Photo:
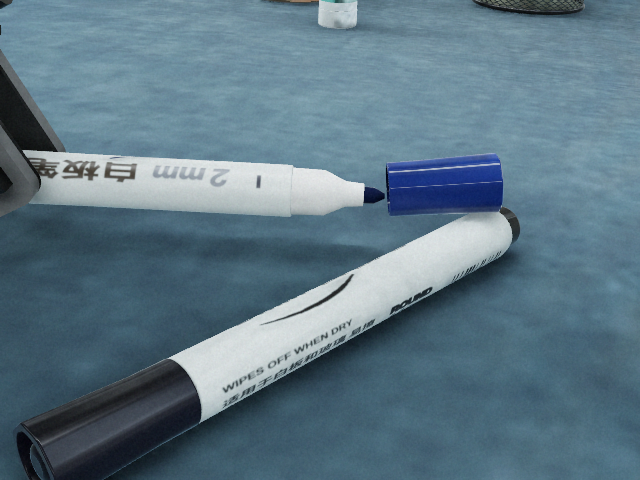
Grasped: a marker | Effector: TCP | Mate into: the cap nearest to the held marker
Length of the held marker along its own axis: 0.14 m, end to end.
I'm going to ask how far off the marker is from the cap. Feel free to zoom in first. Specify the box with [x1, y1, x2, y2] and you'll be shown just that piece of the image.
[280, 120, 420, 260]
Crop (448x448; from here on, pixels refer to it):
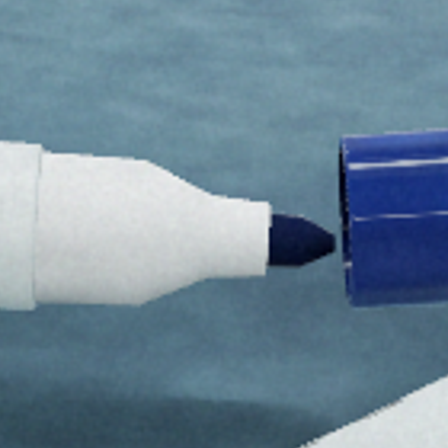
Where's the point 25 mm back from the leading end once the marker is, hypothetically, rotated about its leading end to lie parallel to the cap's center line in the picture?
(51, 261)
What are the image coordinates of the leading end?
(334, 243)
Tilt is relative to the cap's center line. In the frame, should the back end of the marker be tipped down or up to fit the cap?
down
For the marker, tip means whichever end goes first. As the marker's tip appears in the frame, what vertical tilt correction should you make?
Tip tilted up
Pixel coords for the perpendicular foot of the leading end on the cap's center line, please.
(334, 223)
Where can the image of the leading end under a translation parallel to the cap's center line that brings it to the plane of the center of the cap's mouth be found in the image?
(345, 242)
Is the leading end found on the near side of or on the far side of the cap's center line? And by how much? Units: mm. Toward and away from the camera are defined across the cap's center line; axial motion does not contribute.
Can't tell exactly from this view: probably between 9.0 mm to the near side and 13.0 mm to the far side. A closer look or another angle would help.
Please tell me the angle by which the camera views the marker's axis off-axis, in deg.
85°
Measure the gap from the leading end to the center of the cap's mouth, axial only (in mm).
1.0 mm
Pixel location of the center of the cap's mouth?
(345, 223)
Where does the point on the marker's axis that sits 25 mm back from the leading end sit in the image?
(50, 228)
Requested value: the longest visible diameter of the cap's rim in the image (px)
149 px
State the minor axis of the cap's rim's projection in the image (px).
8 px
